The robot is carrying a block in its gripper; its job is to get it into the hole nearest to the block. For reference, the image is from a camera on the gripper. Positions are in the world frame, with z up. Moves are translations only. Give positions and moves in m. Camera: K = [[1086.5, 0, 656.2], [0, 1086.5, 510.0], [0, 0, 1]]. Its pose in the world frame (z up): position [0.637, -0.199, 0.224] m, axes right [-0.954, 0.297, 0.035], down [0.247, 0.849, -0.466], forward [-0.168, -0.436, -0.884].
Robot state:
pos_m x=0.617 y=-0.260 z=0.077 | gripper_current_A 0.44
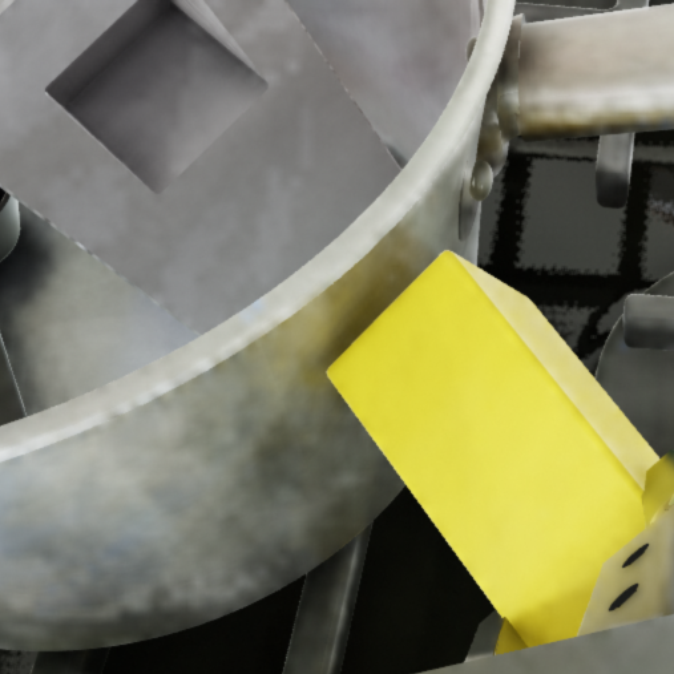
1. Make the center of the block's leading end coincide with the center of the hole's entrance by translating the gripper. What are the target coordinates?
x=0.650 y=-0.318 z=0.083

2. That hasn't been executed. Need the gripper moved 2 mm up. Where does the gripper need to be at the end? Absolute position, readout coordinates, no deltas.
x=0.617 y=-0.260 z=0.079
